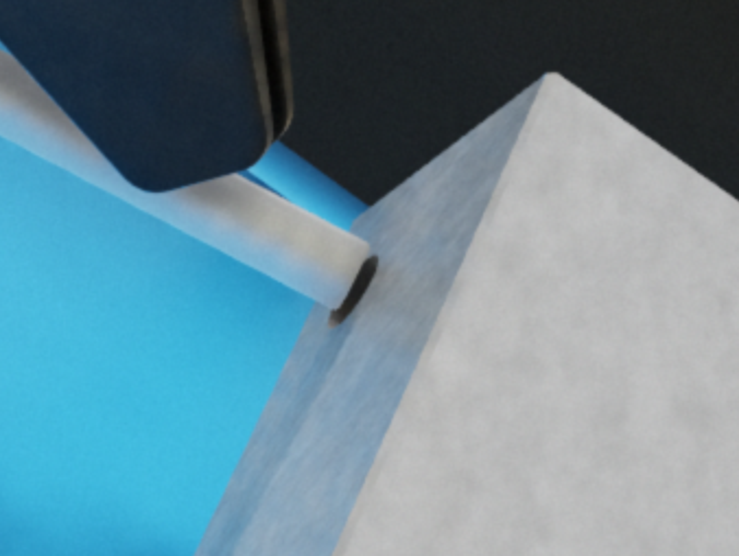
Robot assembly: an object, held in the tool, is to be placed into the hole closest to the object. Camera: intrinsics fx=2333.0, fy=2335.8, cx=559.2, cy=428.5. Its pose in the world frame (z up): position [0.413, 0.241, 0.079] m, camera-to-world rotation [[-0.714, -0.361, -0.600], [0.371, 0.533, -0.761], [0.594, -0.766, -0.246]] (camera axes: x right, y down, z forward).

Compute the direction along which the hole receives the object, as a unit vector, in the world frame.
[-0.95, 0.31, 0.00]
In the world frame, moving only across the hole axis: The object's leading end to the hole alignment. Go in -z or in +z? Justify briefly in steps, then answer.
Move down in the image ≈ 1.0 mm, along [0.08, 0.24, -0.97]
Move away from the camera ≈ 1.5 mm, along [-0.30, -0.92, -0.26]
z: 1.0 × -0.97 + 1.5 × -0.26 = -1.4 mm
=> -z
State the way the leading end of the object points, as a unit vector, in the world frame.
[-0.86, 0.49, 0.14]
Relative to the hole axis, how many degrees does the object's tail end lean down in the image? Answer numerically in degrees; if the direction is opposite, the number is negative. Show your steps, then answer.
Leading end at [355, 278]
20 mm back along its center line: [129, 159]
If it were straight, that would be at [140, 140]
The difference has a component of 22.4 px down in the image
At about 12.87 px/mm, that's 22.4 / 12.87 = 1.7 mm
Its tail end leans asin(1.7 / 20) = 5° that way, so its leading end points up in the image
=> 5
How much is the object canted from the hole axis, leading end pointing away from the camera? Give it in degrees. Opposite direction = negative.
-13
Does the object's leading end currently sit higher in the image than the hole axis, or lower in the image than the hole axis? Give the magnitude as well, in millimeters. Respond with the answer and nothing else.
higher, 1.0 mm
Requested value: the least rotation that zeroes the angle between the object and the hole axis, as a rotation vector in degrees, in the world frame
[-3, -8, 11]
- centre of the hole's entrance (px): [353, 291]
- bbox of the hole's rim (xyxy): [327, 254, 378, 329]
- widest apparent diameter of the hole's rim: 87 px
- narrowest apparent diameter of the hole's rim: 20 px
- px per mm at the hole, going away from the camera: 2.9
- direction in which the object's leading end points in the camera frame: [0.88, 0.46, 0.11]
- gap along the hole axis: 0.8 mm
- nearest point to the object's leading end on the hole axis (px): [344, 286]
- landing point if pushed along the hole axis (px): [363, 283]
